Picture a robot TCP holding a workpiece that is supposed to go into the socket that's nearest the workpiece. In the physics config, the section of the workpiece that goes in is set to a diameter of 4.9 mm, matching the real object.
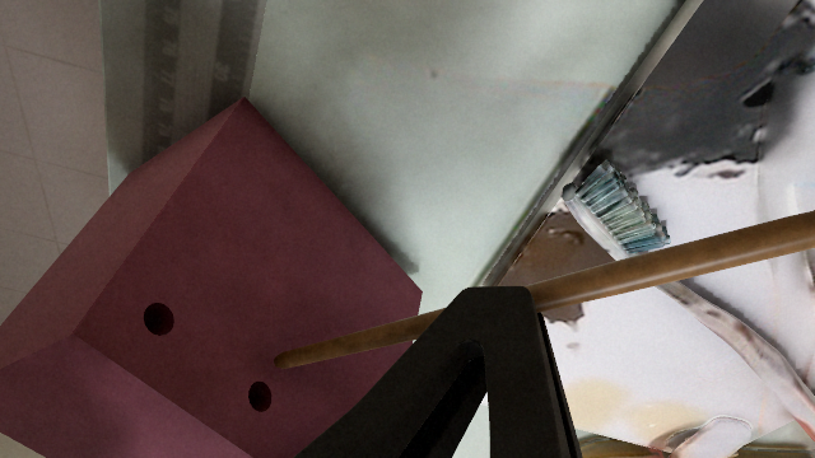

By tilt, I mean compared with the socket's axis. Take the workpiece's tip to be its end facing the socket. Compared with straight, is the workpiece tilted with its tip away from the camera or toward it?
It's tilted with its tip toward the camera.

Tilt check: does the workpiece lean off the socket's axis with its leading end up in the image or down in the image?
up

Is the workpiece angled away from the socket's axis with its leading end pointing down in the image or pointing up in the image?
up

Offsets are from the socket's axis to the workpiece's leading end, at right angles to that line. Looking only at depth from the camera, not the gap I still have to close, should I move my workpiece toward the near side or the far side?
Toward the near side.

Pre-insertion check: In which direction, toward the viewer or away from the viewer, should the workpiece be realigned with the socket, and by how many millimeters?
Toward the viewer, 6.1 mm
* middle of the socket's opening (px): [260, 396]
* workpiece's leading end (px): [277, 362]
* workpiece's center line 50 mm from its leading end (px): [471, 313]
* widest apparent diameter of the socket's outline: 31 px
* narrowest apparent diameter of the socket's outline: 23 px
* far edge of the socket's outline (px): [271, 392]
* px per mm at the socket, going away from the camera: 3.4
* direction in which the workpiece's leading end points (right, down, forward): [-0.89, 0.28, 0.36]
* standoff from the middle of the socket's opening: 1.7 mm
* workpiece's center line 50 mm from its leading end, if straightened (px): [453, 304]
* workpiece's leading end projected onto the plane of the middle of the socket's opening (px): [272, 363]
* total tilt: 9.7°
